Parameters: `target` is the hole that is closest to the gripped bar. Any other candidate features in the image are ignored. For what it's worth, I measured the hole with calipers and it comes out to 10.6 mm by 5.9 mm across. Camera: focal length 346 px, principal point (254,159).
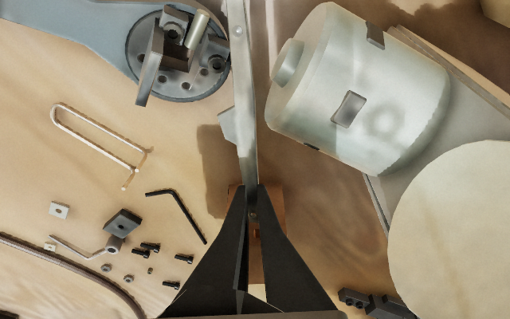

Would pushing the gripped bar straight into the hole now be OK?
Not yet. Turn the gripped bar 13° counterclockwise, as seen from its rear end. Shift the gripped bar 4.2 mm right and 1.6 mm closer to the camera. Then push it straight in.
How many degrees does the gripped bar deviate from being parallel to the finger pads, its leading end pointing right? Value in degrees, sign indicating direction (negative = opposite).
1
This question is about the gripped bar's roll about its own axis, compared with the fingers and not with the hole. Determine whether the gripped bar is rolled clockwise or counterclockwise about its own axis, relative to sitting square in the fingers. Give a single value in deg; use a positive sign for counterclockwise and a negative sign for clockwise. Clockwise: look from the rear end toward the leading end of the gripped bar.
-14
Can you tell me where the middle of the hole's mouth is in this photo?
(264,233)
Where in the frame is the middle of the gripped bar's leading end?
(255,221)
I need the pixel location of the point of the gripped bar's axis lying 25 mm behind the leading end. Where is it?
(251,181)
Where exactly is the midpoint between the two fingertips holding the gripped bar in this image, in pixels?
(252,192)
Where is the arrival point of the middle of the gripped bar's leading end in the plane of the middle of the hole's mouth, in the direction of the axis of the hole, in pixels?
(256,231)
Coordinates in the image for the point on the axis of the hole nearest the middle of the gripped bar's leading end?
(263,223)
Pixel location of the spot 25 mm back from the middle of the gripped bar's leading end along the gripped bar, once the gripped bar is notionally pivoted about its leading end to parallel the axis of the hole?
(252,180)
